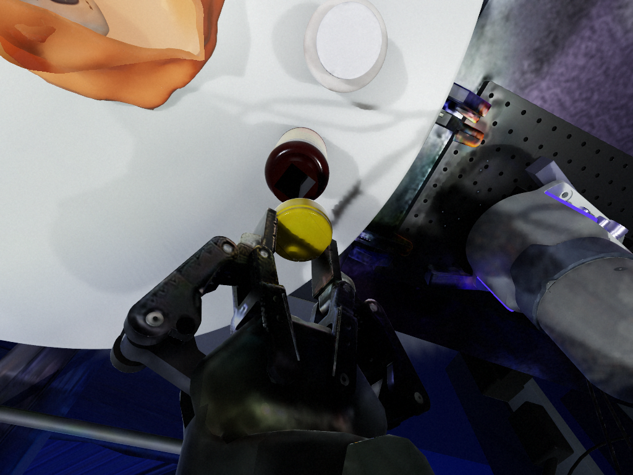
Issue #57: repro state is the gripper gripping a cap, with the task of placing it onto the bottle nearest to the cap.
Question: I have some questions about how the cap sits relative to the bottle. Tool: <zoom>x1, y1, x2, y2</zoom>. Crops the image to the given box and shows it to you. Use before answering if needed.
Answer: <zoom>210, 130, 380, 300</zoom>
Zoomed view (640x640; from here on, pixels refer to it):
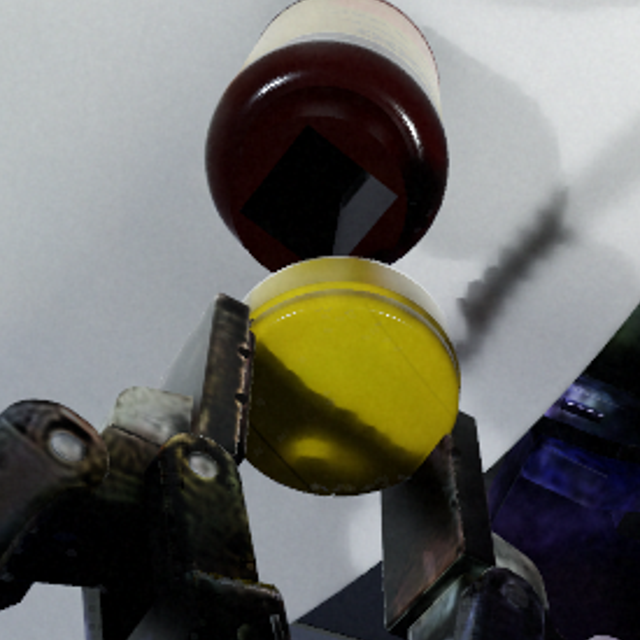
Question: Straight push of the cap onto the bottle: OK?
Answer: Not yet. Tilt the cap's tail end 5 deg to the left and 7 deg toward the viewer, pivoting on its leading end. Shift the cap 8.2 mm to the left and 19.6 mm toward the viewer. Then slide it straight on.
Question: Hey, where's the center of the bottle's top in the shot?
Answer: (318, 204)
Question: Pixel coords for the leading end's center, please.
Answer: (339, 358)
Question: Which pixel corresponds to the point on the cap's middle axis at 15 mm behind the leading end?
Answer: (340, 406)
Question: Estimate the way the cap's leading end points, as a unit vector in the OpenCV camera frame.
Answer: [-0.06, -0.56, 0.83]
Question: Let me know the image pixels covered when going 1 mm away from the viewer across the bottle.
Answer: 5.2
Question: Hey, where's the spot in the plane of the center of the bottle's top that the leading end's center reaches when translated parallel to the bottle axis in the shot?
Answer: (345, 308)
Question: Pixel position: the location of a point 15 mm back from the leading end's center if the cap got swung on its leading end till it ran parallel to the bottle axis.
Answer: (334, 396)
